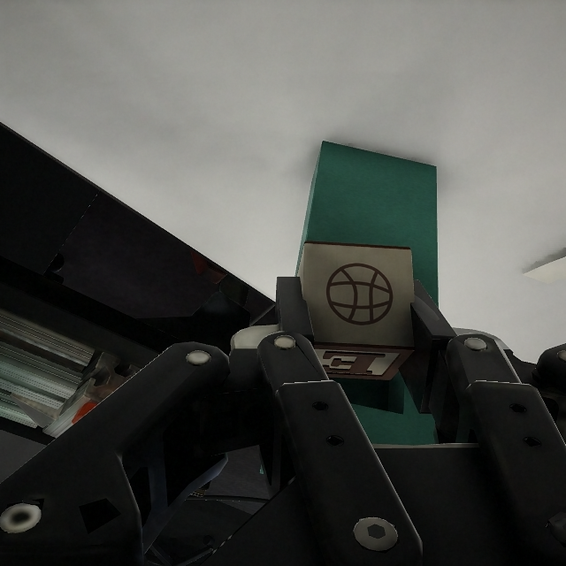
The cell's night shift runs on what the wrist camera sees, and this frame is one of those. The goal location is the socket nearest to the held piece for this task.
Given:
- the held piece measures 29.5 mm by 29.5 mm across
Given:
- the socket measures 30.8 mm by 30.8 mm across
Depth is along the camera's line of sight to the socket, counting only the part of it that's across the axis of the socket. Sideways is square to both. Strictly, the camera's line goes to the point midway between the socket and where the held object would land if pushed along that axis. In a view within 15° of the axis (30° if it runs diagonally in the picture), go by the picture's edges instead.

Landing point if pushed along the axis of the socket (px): (332, 351)
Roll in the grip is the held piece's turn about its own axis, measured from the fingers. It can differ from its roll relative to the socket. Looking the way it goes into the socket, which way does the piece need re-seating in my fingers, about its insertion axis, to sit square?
Counterclockwise
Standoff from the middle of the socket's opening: 12.4 mm
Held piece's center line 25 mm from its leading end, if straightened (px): (362, 282)
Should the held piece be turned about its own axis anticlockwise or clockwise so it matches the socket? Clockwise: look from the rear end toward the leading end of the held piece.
Clockwise
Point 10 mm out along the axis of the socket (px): (366, 345)
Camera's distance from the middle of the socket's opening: 19.5 cm
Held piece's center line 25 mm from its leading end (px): (356, 299)
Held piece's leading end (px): (341, 331)
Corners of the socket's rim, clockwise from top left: (317, 312), (405, 331), (403, 414), (305, 393)
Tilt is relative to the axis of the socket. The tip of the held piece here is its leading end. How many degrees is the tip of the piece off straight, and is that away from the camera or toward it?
14°, away from the camera
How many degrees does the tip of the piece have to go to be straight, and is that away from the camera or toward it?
14°, toward the camera
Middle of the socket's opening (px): (358, 361)
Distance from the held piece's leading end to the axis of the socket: 8.9 mm
